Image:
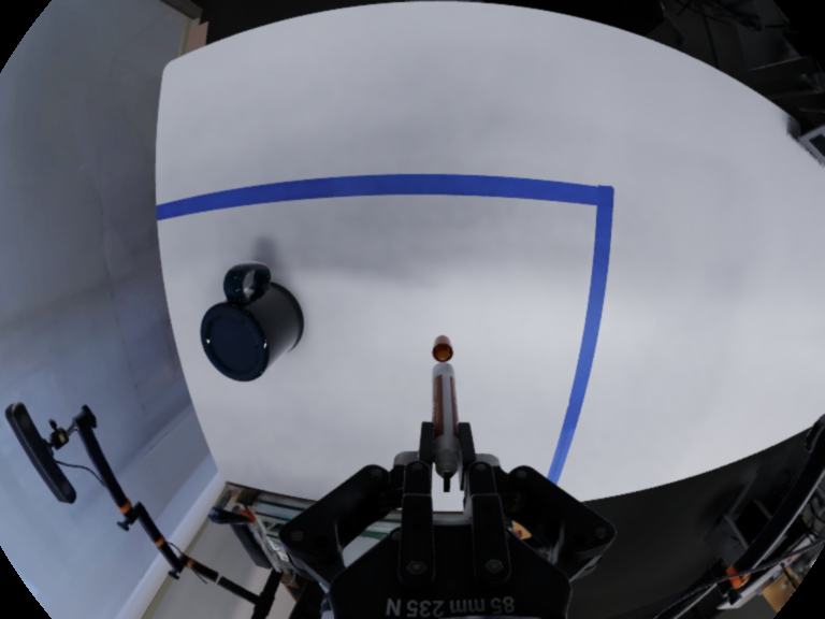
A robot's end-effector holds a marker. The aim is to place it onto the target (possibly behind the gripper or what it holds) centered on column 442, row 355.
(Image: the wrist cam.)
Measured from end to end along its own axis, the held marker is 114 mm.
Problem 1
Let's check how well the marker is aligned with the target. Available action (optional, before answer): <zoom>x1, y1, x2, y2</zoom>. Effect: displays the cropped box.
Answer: <zoom>390, 310, 500, 420</zoom>
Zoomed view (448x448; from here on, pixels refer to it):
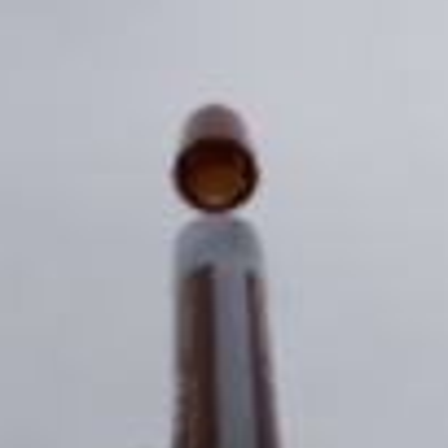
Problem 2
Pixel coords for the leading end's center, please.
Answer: (218, 251)
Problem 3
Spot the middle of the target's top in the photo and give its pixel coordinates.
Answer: (216, 186)
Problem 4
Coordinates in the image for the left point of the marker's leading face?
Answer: (172, 253)
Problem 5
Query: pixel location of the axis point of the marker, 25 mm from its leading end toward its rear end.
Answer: (221, 326)
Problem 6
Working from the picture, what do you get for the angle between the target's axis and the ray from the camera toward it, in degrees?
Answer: 25
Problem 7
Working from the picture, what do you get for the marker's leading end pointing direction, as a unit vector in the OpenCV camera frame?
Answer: [0.06, -0.36, 0.93]
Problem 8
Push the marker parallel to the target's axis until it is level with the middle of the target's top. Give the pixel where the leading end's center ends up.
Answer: (216, 200)
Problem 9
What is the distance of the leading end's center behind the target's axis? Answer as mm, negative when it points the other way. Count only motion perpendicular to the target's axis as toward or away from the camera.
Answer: +3.3
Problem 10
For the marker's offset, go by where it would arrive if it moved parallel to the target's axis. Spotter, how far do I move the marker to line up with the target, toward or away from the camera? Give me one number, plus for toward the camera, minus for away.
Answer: +3.3 mm
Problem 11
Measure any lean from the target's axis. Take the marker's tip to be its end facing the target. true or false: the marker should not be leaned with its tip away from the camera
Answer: false
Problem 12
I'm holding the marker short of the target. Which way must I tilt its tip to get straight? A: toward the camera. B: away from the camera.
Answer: B
